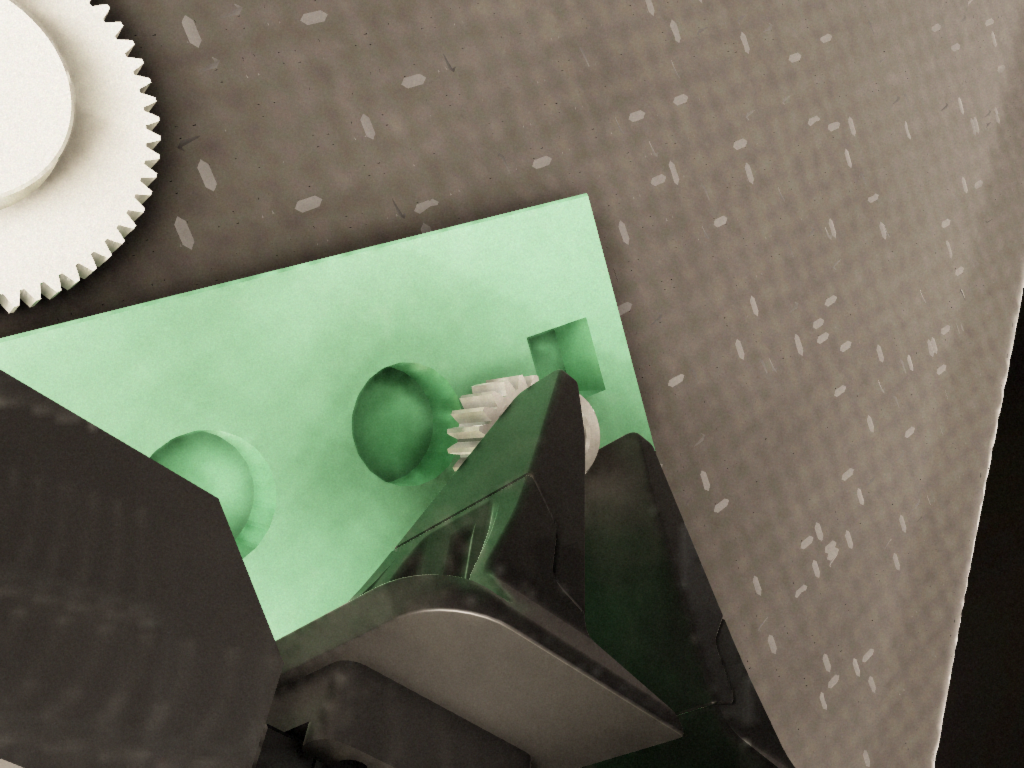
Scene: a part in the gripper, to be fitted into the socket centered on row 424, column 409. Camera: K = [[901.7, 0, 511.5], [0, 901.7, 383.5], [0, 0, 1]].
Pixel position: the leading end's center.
(497,439)
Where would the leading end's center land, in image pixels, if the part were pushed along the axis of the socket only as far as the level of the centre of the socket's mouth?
(472,439)
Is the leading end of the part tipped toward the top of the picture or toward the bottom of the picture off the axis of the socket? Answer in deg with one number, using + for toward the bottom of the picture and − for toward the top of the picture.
3
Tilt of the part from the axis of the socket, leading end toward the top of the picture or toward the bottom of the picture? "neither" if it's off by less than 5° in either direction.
neither
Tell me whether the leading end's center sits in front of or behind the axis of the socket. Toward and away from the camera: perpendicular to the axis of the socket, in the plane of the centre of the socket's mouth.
Behind
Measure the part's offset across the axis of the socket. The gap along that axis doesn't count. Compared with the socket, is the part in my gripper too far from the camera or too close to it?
It's too far from the camera.
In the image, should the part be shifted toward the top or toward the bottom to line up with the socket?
Toward the top
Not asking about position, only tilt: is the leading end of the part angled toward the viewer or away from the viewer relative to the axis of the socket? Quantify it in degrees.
Toward, 3°
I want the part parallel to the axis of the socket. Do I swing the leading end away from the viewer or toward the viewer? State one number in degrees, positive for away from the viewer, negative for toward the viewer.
3
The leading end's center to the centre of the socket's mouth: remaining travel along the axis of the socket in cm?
0.92 cm
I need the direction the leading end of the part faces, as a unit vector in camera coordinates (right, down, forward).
[-0.59, 0.09, 0.80]
